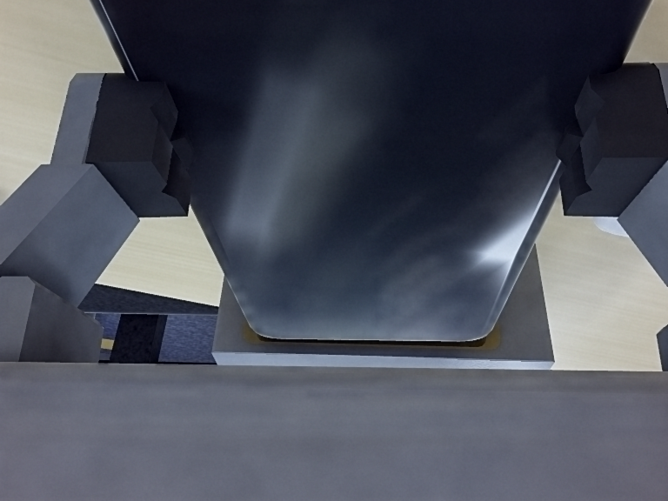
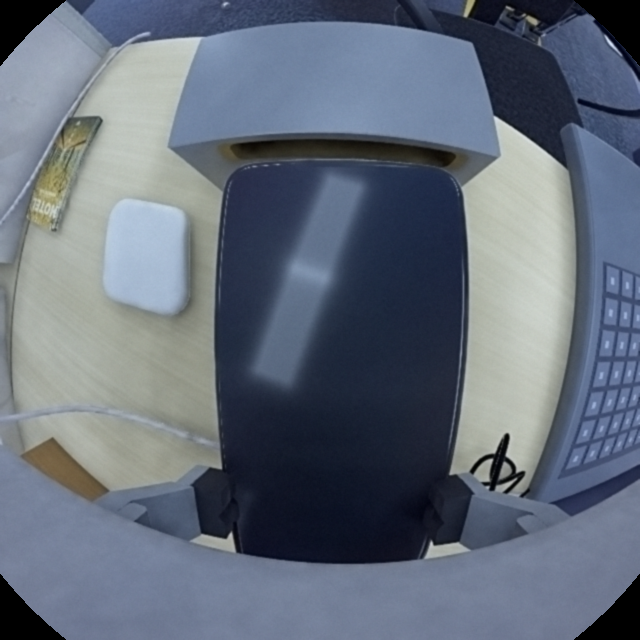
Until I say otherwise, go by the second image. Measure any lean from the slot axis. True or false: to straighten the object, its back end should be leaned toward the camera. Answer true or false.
false
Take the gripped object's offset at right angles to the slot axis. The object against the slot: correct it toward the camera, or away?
away
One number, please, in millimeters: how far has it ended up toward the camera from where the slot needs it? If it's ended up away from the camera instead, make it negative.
+3.6 mm
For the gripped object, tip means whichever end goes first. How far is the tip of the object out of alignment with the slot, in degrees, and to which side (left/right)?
2 degrees, left
